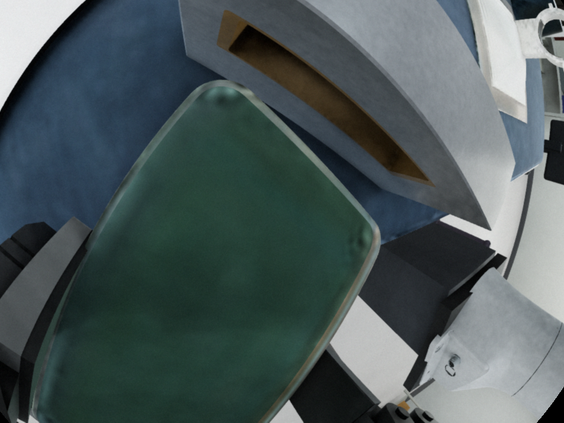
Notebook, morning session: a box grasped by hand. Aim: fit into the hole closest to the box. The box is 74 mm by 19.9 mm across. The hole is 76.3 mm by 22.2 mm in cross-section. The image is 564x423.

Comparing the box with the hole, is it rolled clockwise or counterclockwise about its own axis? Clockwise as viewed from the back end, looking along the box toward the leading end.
clockwise
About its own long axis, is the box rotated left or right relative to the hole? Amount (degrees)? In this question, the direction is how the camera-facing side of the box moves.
right, 6°
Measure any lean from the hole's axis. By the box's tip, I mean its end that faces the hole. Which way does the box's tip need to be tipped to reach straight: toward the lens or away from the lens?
Toward the lens, by 18°.
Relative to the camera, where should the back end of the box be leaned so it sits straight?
Away from the camera
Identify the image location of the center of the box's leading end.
[307, 170]
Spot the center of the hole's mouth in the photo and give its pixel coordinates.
[340, 113]
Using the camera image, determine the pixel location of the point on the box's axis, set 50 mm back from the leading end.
[213, 322]
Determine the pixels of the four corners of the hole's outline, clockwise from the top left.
[239, 19], [429, 181], [388, 170], [227, 50]
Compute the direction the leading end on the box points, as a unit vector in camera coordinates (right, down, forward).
[0.51, -0.82, 0.24]
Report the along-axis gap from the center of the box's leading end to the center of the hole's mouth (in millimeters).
20 mm
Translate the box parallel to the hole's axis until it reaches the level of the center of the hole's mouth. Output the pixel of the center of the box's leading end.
[339, 112]
